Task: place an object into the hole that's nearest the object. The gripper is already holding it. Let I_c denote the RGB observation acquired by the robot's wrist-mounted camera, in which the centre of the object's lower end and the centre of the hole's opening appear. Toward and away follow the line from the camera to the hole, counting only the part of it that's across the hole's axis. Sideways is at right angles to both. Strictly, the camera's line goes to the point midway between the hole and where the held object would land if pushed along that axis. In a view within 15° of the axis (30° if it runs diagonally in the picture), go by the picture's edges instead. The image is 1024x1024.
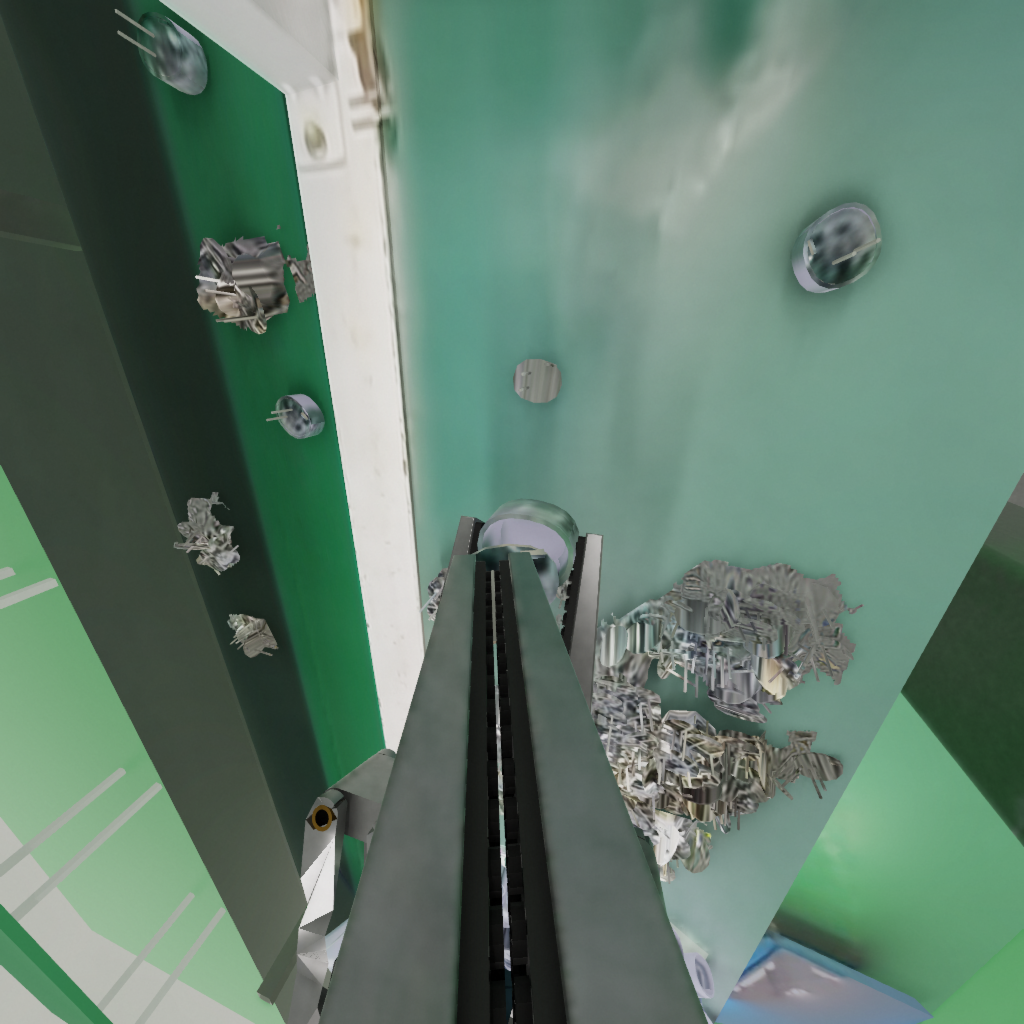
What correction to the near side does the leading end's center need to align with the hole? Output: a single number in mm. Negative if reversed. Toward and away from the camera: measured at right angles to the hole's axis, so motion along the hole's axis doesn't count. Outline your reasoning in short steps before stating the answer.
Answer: Leading end at (508, 581), hole at (523, 553)
Gap along the axis ≈ 14.6 mm
Pushed straight in, it lands at (523, 553)
Its miss has a component of 0.3 px to the near side
Scale that way ≈ 3.14 px/mm
Offset = 0.3 / 3.14 = 0.1 mm
Answer: -0.1
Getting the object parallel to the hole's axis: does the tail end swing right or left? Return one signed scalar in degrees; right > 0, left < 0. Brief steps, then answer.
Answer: Leading end at (508, 581)
10 mm back along its center line: (511, 606)
If it were straight, that would be at (495, 606)
The difference has a component of 13.9 px right
At about 4.69 px/mm, that's 13.9 / 4.69 = 3.0 mm
Its tail end leans asin(3.0 / 10) = 17° that way, so its leading end points left
Answer: -17
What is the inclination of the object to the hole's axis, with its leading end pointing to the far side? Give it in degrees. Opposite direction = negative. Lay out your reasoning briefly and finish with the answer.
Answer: Leading end at (508, 581)
10 mm back along its center line: (511, 606)
If it were straight, that would be at (495, 606)
The difference has a component of 6.3 px to the near side
At about 3.68 px/mm, that's 6.3 / 3.68 = 1.7 mm
Its tail end leans asin(1.7 / 10) = 10° that way, so its leading end points to the far side
Answer: 10
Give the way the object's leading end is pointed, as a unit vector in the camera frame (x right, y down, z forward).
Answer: [-0.07, -0.35, 0.94]
